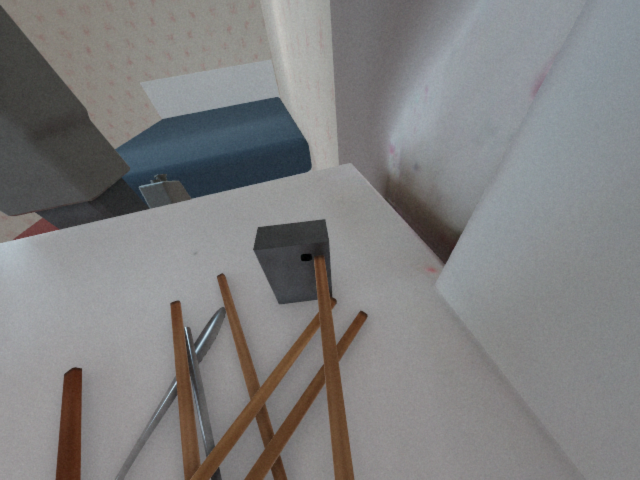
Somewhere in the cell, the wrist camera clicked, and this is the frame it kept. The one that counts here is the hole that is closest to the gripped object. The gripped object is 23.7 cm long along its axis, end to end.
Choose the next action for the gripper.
Swing the gripped object's rear end 8.7 degrees closer to the camera, pivoting on its leading end. Move the gripped object 9.2 mm left and 2.6 mm farther from the camera. Then slide it straight in.
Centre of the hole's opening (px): (306, 257)
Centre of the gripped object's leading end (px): (319, 257)
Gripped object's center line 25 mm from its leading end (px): (322, 290)
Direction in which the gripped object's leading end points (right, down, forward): [-0.10, -0.79, 0.60]
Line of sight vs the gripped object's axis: 58.3 degrees
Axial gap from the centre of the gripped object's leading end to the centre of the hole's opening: 3.4 mm
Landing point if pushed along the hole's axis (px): (318, 254)
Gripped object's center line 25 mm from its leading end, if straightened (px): (322, 288)
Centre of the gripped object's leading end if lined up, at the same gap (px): (306, 261)
